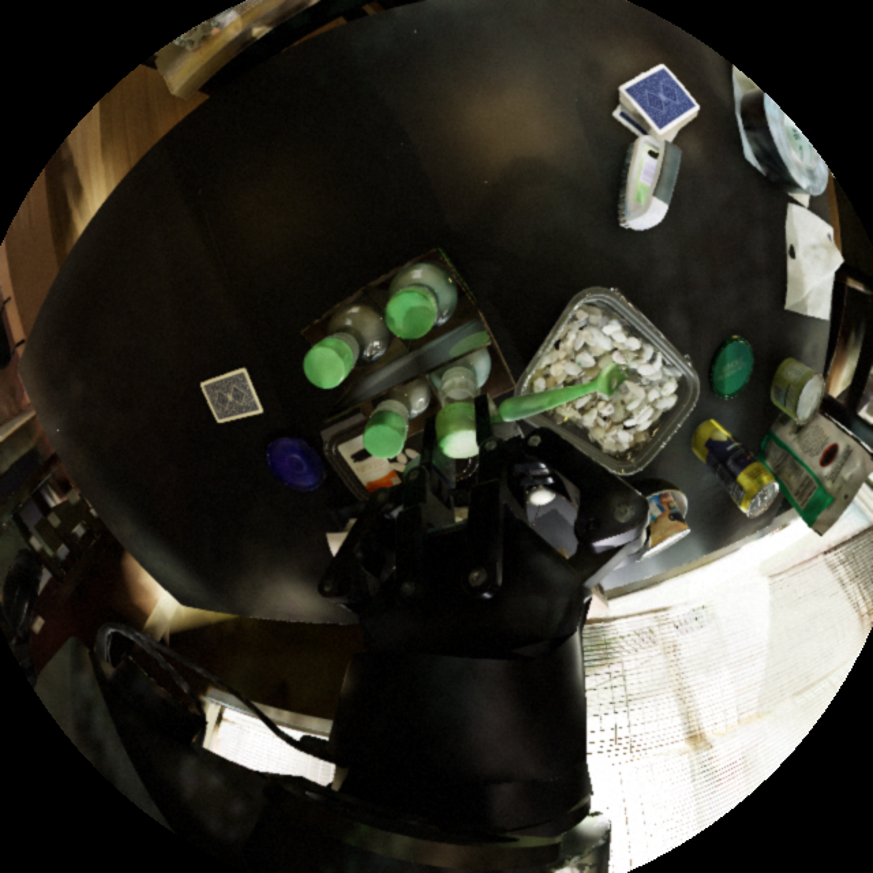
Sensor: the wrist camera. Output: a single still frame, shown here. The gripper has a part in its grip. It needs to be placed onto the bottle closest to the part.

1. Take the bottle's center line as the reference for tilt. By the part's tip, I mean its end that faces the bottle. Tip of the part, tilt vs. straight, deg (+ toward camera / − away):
22°
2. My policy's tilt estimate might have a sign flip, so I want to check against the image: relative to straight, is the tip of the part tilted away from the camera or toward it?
The tip is tilted toward the camera.
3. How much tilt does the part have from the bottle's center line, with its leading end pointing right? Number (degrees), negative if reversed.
-6
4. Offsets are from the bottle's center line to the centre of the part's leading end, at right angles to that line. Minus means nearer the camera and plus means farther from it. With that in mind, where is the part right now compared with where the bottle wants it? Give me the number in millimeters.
+3 mm
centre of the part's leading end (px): [459, 417]
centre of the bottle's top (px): [459, 404]
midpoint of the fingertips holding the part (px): [464, 417]
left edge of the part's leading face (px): [435, 420]
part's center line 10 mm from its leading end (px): [461, 432]
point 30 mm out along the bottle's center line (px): [460, 432]
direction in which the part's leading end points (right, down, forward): [-0.07, -0.80, 0.60]
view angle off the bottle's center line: 26°
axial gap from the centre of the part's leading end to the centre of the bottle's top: 10 mm
